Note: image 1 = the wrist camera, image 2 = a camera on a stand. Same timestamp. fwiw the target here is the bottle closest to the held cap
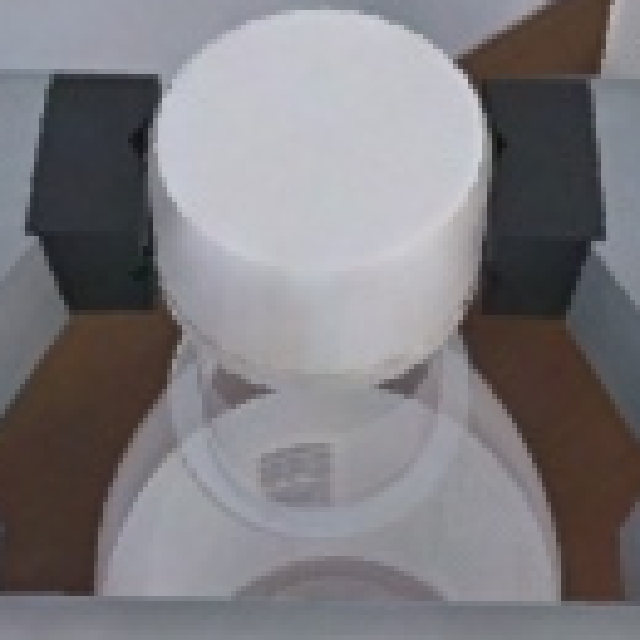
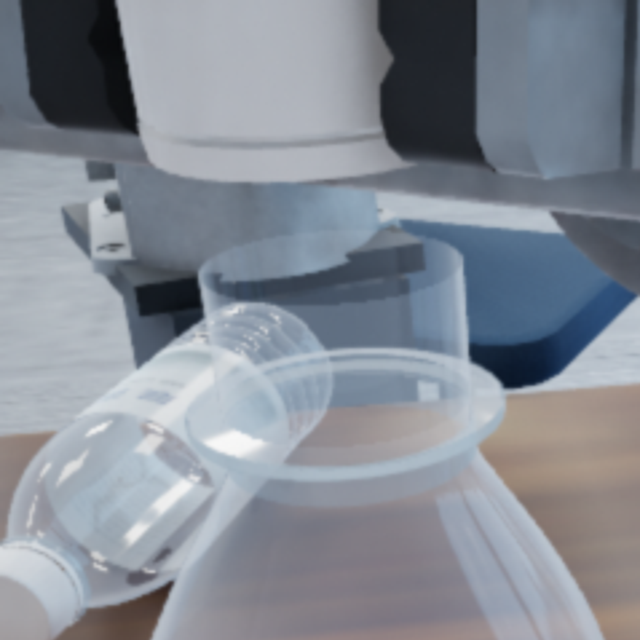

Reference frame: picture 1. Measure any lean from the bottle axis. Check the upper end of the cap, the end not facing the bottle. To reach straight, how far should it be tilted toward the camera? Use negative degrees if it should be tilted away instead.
2°
